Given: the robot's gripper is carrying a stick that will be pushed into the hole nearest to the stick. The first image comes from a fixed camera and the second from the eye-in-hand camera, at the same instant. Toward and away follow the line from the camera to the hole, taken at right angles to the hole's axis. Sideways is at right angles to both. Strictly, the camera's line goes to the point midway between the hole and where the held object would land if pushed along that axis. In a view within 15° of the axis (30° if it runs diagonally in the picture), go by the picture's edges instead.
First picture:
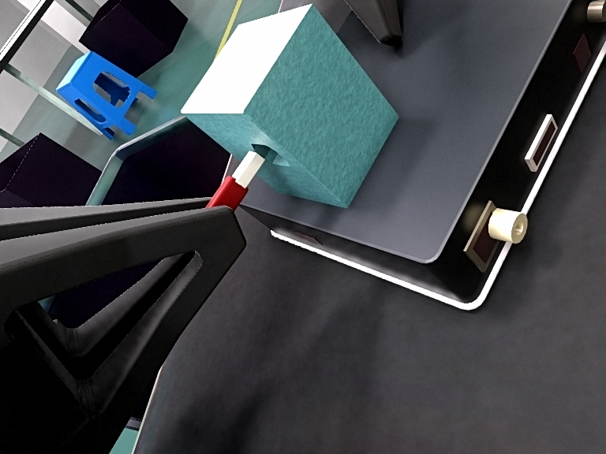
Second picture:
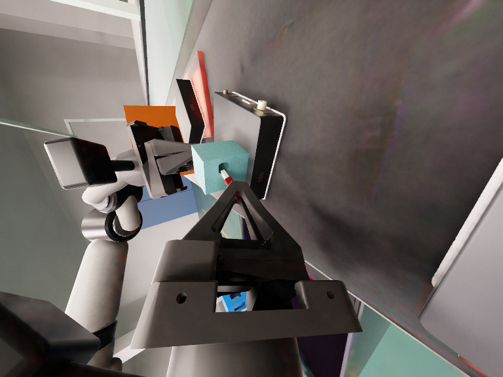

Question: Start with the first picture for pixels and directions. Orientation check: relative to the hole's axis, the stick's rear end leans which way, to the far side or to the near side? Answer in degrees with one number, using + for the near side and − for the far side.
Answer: -10
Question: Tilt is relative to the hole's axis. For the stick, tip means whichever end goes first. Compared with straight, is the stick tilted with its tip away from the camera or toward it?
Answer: It's tilted with its tip toward the camera.
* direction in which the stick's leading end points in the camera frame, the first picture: [0.56, -0.83, 0.02]
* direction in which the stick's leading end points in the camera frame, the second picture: [-0.53, -0.69, 0.49]
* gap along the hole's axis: 1.2 mm
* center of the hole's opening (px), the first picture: [270, 155]
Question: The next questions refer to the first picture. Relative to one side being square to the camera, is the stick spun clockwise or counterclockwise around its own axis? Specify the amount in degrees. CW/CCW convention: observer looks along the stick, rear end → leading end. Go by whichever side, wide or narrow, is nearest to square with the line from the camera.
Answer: clockwise, 15 degrees
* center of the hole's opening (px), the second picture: [223, 168]
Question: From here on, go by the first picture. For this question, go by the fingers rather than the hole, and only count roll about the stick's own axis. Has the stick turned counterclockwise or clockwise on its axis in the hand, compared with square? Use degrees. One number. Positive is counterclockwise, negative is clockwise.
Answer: 14
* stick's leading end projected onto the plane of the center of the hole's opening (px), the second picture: [222, 172]
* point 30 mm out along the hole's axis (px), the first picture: [216, 242]
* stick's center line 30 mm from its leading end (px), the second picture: [238, 194]
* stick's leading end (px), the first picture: [257, 154]
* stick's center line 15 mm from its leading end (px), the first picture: [229, 196]
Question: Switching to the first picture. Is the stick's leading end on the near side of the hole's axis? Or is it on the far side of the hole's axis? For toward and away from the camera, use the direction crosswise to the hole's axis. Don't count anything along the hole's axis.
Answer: far side
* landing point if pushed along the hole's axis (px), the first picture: [259, 151]
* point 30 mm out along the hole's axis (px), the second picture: [238, 185]
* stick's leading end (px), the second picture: [223, 172]
